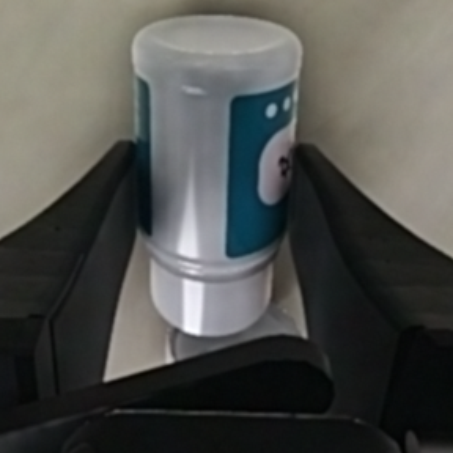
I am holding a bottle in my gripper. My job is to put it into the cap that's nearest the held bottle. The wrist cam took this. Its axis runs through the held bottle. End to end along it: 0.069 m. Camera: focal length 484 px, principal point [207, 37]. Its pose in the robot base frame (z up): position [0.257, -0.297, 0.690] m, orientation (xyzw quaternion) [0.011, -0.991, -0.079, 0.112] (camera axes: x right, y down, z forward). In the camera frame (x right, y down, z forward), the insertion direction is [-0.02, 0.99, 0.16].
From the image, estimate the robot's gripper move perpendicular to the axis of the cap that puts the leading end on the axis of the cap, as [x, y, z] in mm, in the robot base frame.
[-6.1, -0.1, 3.2]

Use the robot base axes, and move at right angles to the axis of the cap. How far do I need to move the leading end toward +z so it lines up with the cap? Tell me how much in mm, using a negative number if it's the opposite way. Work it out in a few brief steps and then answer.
Move to the right ≈ 6.8 mm, along [-0.96, -0.02, 0.27]
Move away from the viewer ≈ -1.4 mm, along [-0.27, 0.00, -0.96]
z: 6.8 × 0.27 + -1.4 × -0.96 = 3.2 mm
Answer: 3.2

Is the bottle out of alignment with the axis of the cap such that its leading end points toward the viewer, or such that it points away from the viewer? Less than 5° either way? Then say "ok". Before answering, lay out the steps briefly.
Leading end at [211, 284]
50 mm back along its center line: [215, 108]
If it were straight, that would be at [215, 99]
The difference has a component of 7.3 px toward the viewer
At about 1.23 px/mm, that's 7.3 / 1.23 = 5.9 mm
Its rear end leans asin(5.9 / 50) = 7° that way, so its leading end points away from the viewer
Answer: away

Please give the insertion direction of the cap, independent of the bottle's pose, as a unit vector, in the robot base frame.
[-0.02, 1.00, 0.00]

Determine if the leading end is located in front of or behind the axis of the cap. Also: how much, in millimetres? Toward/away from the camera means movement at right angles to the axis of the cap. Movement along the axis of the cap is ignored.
1.4 mm behind

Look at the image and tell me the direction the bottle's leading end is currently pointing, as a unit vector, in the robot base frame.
[-0.05, 0.99, -0.11]

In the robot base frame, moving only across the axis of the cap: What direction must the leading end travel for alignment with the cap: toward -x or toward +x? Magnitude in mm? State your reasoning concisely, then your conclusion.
Move to the right ≈ 6.8 mm, along [-0.96, -0.02, 0.27]
Move away from the viewer ≈ -1.4 mm, along [-0.27, 0.00, -0.96]
x: 6.8 × -0.96 + -1.4 × -0.27 = -6.1 mm
Answer: 6.1 mm -x

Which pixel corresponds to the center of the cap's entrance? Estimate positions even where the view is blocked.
[235, 335]

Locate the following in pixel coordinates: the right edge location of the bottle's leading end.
[270, 288]

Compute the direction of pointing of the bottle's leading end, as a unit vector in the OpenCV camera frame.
[-0.02, 0.96, 0.27]

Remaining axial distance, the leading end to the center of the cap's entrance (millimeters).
13.3 mm

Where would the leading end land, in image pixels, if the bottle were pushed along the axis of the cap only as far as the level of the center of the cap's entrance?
[209, 330]

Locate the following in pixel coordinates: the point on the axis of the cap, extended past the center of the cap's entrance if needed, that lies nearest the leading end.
[236, 289]
